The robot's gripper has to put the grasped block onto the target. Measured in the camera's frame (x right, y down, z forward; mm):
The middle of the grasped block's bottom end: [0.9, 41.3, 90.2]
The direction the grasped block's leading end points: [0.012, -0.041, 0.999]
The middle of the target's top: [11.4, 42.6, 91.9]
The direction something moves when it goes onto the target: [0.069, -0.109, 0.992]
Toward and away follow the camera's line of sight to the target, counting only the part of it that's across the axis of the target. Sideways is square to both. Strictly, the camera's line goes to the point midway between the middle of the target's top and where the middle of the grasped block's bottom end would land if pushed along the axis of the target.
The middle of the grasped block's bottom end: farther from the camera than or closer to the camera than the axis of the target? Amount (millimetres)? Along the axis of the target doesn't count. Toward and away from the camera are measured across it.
closer, 1.6 mm
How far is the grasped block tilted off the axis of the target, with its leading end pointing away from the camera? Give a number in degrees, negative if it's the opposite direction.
4
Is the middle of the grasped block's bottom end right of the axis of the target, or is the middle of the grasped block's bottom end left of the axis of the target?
left
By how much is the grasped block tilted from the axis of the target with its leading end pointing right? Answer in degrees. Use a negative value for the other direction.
-3
